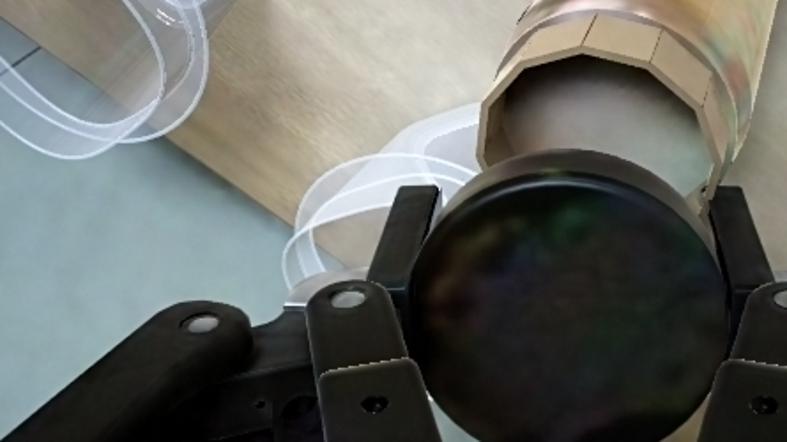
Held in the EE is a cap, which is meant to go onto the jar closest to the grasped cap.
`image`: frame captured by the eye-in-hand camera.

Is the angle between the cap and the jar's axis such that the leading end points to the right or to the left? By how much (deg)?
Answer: 6.3° left
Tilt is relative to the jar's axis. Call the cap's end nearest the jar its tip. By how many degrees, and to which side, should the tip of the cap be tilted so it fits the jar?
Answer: 6.3° to the right
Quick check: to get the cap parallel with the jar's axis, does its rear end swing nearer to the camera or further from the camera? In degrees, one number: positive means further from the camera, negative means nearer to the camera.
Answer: 18.9
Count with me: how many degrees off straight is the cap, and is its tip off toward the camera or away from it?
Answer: 18.9 degrees, away from the camera.
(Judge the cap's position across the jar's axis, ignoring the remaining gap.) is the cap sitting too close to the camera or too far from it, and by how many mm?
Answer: too far from the camera, 11.3 mm
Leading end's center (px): (569, 290)
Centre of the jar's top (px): (595, 159)
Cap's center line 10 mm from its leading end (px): (566, 318)
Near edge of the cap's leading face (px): (616, 152)
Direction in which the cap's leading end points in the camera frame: [0.07, -0.38, 0.92]
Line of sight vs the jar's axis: 35.2°
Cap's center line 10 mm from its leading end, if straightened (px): (553, 332)
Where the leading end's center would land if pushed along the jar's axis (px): (596, 216)
